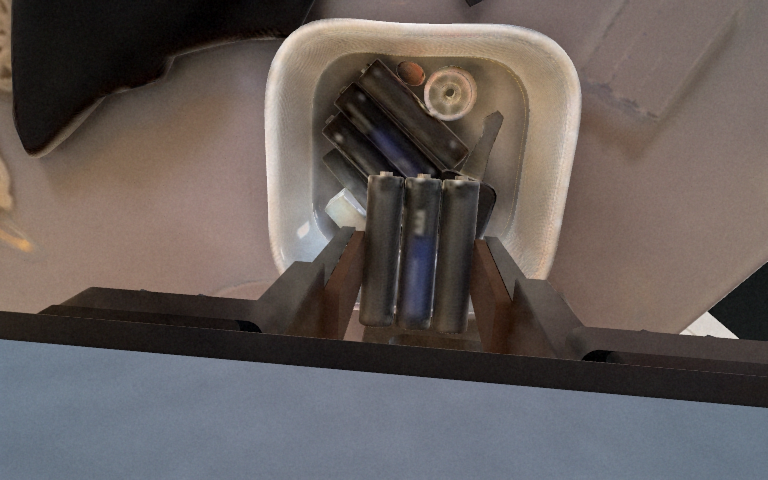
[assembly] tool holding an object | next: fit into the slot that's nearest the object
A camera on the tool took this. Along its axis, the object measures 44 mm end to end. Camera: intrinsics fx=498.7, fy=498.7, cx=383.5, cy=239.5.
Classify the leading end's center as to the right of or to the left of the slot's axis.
Left
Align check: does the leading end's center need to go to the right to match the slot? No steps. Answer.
Yes
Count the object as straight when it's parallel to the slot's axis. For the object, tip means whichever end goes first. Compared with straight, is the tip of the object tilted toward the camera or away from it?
The tip is tilted 14° toward the camera.
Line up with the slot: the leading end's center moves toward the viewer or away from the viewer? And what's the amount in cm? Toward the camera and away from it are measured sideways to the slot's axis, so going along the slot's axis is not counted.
0.90 cm away
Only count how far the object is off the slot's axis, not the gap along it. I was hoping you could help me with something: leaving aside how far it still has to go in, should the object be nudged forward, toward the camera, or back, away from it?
back
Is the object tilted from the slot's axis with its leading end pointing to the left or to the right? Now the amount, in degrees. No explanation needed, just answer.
1° right
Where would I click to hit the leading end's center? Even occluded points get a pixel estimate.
(412, 326)
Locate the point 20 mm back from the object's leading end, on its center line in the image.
(417, 259)
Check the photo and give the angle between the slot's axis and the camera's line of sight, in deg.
57
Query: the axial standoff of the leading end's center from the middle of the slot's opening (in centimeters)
1.14
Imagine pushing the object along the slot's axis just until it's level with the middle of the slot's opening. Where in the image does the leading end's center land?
(409, 359)
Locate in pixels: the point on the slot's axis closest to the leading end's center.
(444, 315)
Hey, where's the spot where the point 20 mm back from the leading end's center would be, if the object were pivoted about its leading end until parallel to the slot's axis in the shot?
(417, 264)
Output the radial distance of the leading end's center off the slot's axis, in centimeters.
1.29
